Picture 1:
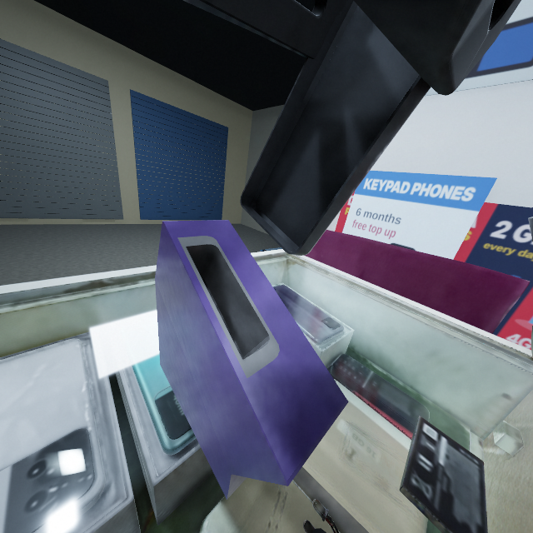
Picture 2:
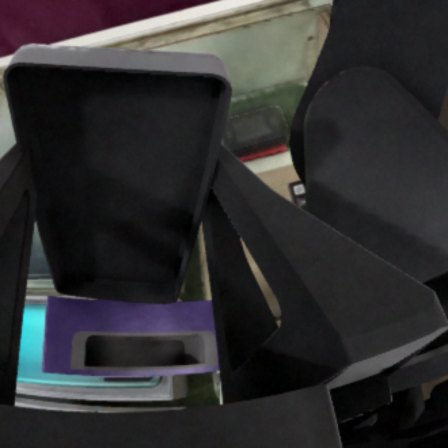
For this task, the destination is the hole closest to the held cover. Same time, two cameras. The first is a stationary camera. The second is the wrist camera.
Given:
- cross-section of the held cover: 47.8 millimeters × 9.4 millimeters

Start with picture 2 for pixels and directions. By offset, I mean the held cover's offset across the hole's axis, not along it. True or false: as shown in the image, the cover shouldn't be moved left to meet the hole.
True

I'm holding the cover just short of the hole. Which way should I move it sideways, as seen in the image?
Right.

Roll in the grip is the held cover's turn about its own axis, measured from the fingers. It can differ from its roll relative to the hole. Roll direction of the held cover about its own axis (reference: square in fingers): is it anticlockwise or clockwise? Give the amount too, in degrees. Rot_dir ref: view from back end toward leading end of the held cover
clockwise, 6°

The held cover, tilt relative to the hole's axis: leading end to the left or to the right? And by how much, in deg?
right, 10°

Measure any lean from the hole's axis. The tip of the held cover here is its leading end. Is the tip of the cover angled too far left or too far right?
Too far right

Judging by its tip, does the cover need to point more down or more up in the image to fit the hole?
up

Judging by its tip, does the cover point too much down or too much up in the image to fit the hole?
down

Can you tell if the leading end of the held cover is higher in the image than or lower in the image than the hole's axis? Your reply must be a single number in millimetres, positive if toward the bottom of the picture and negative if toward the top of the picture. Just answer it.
-24.9

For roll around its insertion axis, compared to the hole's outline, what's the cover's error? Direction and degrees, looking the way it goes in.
Clockwise 7°
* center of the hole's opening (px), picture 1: (226, 291)
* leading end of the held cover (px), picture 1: (268, 228)
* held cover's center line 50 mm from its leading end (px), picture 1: (335, 112)
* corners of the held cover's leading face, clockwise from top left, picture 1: (238, 203), (251, 208), (303, 258), (290, 257)
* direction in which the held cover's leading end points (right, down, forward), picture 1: [-0.49, 0.76, 0.42]
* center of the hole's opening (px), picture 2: (146, 351)
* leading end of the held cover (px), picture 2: (116, 291)
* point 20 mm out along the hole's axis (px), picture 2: (159, 348)
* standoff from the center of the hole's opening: 17.9 mm
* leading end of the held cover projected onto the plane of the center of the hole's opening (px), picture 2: (109, 298)
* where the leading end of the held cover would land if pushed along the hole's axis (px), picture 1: (252, 253)
